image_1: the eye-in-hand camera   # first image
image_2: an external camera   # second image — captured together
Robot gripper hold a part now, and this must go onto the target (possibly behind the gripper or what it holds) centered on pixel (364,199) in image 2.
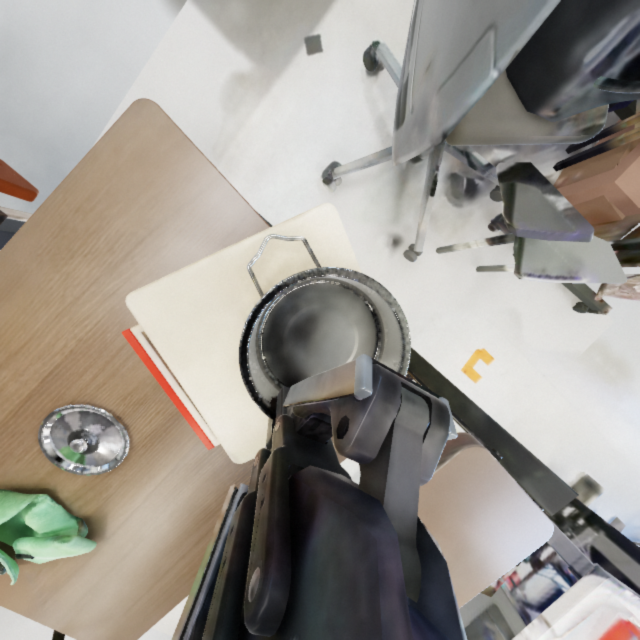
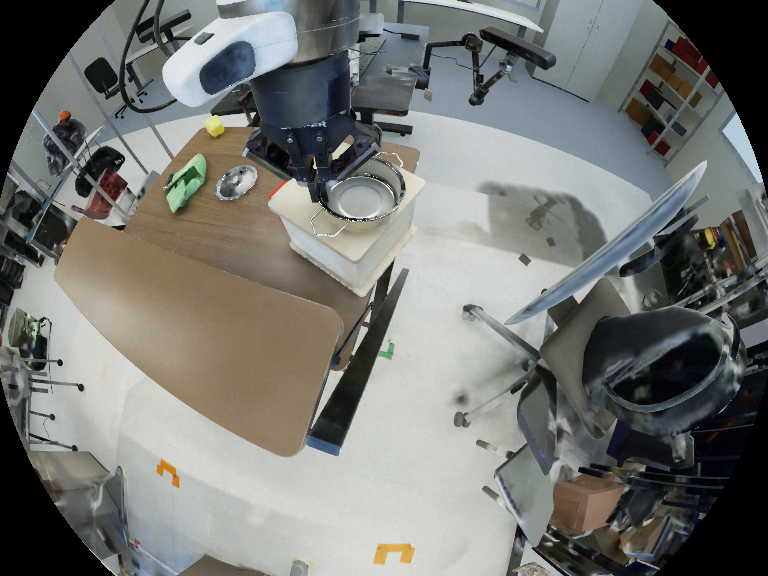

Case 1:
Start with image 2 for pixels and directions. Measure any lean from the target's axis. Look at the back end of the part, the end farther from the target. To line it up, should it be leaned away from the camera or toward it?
Away
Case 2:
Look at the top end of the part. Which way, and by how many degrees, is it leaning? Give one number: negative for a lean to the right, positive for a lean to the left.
-2°
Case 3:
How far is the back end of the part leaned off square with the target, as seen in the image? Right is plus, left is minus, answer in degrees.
2°
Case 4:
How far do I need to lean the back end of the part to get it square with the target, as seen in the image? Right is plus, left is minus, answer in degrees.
-2°
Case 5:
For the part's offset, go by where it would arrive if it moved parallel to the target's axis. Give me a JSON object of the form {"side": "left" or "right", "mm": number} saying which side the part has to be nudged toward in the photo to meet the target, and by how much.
{"side": "right", "mm": 5.2}
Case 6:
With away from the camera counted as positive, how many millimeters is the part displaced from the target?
-5.7 mm
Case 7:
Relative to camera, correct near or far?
Far
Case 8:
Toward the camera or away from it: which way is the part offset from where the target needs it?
Toward
